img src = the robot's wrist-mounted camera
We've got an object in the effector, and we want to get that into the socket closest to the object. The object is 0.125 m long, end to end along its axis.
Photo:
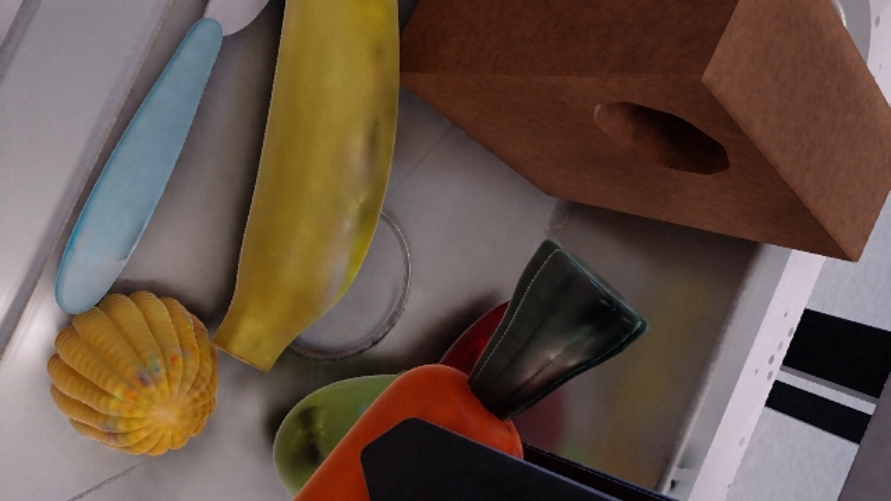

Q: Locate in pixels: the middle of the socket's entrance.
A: (659, 139)

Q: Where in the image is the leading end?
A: (602, 277)

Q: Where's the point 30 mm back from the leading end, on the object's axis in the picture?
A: (483, 397)

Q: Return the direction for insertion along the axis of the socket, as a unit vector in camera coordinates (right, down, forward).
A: [0.45, -0.89, 0.09]

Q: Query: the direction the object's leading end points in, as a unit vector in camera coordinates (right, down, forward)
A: [0.68, -0.72, -0.14]

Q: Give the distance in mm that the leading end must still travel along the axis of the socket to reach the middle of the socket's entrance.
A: 34 mm

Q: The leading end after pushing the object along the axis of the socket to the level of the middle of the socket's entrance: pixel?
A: (684, 106)

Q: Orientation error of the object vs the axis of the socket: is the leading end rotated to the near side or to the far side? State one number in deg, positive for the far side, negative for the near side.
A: -9.5

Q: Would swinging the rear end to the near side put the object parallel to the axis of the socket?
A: yes

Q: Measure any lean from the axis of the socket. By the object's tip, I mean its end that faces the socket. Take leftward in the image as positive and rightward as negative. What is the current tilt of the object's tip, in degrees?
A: -18.6°

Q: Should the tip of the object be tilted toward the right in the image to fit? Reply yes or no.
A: no

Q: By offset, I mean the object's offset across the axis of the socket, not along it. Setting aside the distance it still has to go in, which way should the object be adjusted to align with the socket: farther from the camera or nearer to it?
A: Farther
